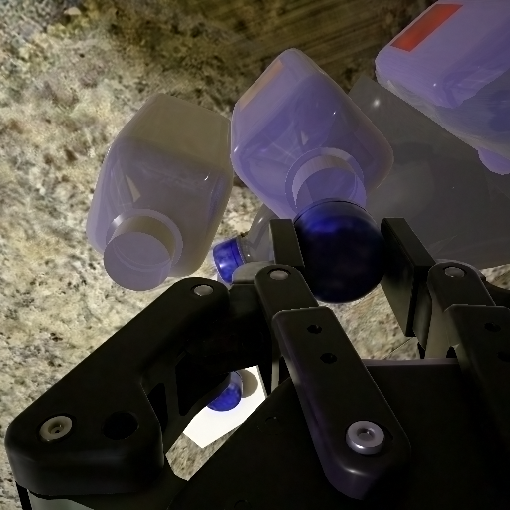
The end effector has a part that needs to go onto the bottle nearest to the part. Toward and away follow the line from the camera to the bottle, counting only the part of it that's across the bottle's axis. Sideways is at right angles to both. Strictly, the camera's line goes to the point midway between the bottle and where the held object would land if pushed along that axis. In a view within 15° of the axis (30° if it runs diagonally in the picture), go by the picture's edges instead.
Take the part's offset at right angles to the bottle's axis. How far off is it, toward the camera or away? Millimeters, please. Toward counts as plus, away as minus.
-3.8 mm
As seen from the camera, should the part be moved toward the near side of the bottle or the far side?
near
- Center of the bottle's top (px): (331,201)
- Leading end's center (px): (331,240)
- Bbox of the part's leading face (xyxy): [286, 197, 377, 280]
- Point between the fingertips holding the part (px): (333,245)
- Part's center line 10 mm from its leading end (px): (336,253)
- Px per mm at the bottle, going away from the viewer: 2.5
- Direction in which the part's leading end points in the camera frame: [-0.02, -0.43, 0.90]
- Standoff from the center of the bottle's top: 0.0221 m
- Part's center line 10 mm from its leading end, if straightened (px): (336,253)
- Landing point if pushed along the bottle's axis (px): (322,215)
